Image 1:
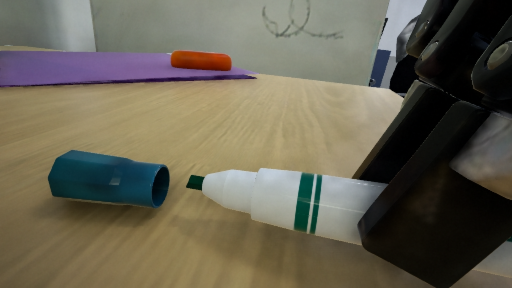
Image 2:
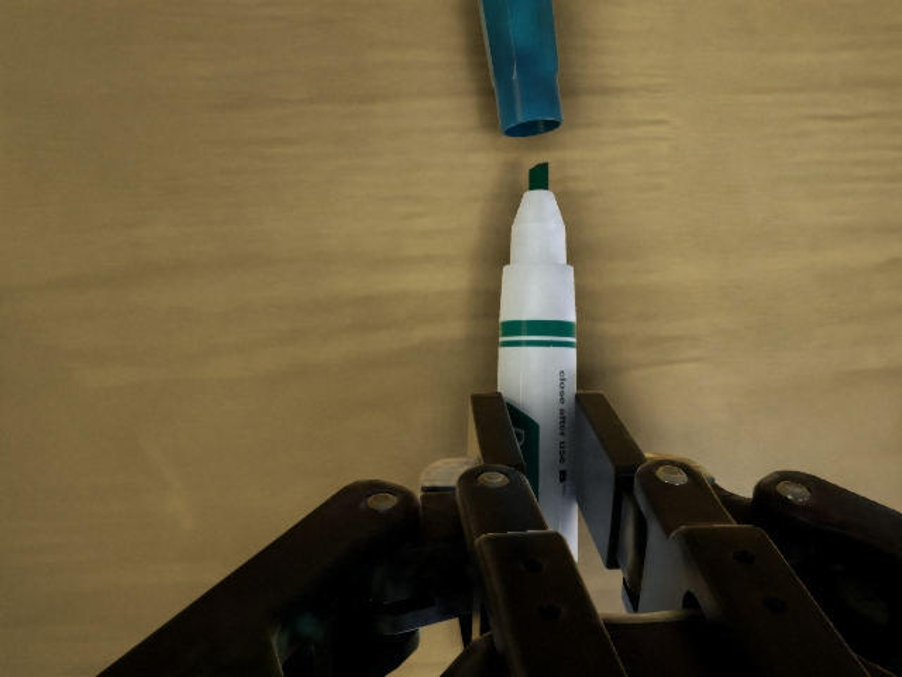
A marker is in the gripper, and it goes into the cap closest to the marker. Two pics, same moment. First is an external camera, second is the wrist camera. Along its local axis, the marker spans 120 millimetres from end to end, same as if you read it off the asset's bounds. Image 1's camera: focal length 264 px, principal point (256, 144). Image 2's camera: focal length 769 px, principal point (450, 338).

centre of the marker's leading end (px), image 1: (185, 181)
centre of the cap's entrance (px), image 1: (161, 186)
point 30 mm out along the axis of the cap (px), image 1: (250, 197)
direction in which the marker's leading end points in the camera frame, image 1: [-0.97, -0.13, 0.23]
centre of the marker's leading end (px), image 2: (540, 161)
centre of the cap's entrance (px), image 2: (532, 128)
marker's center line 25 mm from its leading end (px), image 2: (539, 270)
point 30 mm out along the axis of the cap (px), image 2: (549, 256)
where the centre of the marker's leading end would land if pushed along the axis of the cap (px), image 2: (535, 124)
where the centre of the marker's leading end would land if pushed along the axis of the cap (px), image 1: (161, 178)

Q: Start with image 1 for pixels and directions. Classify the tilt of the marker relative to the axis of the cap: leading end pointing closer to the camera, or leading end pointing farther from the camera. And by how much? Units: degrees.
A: 9 degrees farther

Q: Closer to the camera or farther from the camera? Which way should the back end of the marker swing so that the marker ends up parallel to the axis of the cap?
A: farther

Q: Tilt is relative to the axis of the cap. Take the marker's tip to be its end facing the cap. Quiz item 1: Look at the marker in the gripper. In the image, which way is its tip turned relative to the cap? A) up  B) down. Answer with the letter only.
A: A

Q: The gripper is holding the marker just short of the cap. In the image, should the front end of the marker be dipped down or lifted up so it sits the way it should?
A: down

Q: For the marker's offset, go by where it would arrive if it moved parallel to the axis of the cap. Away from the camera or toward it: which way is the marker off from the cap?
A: toward

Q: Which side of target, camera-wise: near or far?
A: Near.
